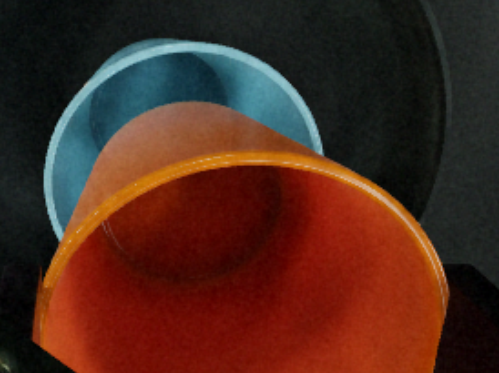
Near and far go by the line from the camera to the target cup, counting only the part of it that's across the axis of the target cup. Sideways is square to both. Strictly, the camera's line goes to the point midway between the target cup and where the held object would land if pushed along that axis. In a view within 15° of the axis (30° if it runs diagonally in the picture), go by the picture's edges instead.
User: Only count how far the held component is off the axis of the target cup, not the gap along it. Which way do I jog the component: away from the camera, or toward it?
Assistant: toward
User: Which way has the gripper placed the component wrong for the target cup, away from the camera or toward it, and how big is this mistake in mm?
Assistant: Away from the camera, 2.9 mm.
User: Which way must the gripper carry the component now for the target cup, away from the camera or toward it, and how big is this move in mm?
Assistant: Toward the camera, 2.9 mm.
